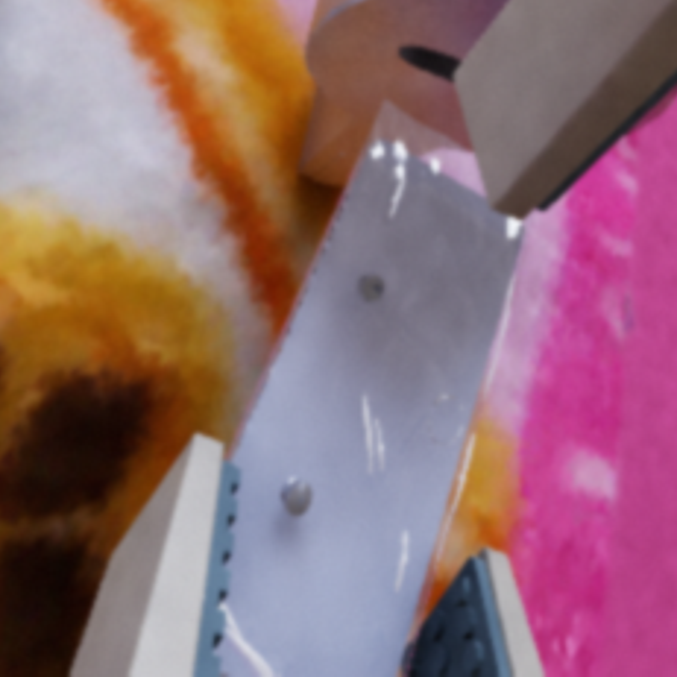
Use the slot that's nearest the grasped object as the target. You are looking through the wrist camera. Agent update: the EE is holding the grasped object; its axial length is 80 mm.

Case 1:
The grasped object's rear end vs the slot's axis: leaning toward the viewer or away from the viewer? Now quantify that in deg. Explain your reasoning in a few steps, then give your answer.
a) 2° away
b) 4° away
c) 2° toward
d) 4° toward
If it were straight, the grasped object would be seen about 69° from end-on
It's seen about 73° from end-on
Its rear end leans 73 - 69 = 4° away from the viewer, so its leading end points toward the viewer
Answer: b

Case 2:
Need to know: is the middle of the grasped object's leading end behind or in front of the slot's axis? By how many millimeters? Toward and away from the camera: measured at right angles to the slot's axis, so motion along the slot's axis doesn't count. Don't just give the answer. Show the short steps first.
Leading end at x=466, y=147, slot at x=490, y=85
Gap along the axis ≈ 7.8 mm
Pushed straight in, it lands at x=468, y=108
Its miss has a component of 24.4 px away from the viewer
Scale that way ≈ 2.34 px/mm
Offset = 24.4 / 2.34 = 10.4 mm
Answer: behind, 10.4 mm

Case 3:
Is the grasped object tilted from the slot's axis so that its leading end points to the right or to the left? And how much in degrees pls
right, 16°
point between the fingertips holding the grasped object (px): x=321, y=564
